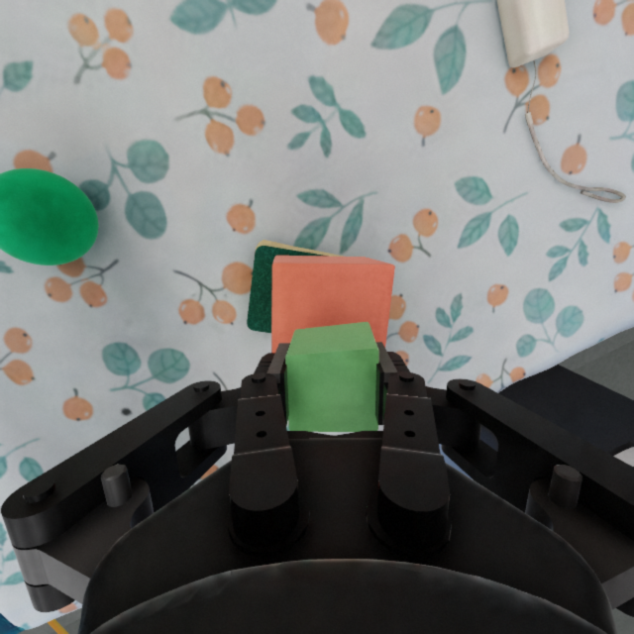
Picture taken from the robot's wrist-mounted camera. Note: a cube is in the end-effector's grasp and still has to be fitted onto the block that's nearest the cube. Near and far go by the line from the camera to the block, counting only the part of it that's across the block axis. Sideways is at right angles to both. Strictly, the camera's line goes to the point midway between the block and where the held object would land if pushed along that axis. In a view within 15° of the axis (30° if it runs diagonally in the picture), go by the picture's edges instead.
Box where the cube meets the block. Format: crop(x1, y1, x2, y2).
crop(200, 150, 500, 450)
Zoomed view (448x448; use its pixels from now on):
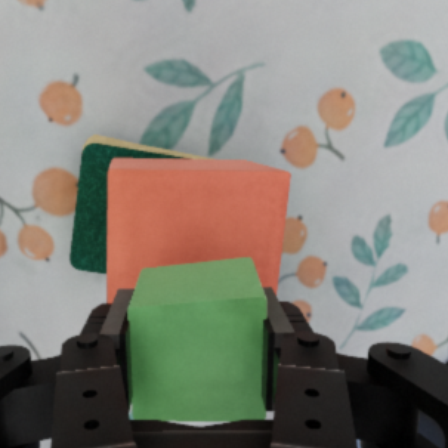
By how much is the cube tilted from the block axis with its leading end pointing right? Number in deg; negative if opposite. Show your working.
Leading end at (196, 310)
30 mm back along its center line: (199, 347)
If it were straight, that would be at (212, 348)
The difference has a component of 11.4 px left
At about 3.5 px/mm, that's 11.4 / 3.5 = 3.3 mm
Its rear end leans asin(3.3 / 30) = 6° that way, so its leading end points right
Answer: 6
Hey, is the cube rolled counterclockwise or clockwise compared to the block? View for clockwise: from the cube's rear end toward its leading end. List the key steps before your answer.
Across its leading end, its midline runs from (142, 310) to (251, 309)
Matched to the block, that would run from (142, 308) to (251, 312)
So it's rolled about 3° counterclockwise
Answer: Counterclockwise
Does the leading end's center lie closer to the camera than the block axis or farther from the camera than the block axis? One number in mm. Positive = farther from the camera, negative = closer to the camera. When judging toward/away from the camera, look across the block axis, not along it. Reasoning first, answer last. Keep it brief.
Leading end at (196, 310), block at (196, 261)
Gap along the axis ≈ 25.0 mm
Pushed straight on, it lands at (187, 287)
Its miss has a component of 19.3 px farther from the camera
Scale that way ≈ 2.42 px/mm
Offset = 19.3 / 2.42 = 8.0 mm
Answer: 8.0
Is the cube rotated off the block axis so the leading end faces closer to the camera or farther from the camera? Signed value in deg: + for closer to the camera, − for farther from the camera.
-4
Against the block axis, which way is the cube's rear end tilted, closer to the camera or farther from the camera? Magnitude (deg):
Closer, 4°
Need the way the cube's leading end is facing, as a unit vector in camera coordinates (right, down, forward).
[0.02, -0.23, 0.97]
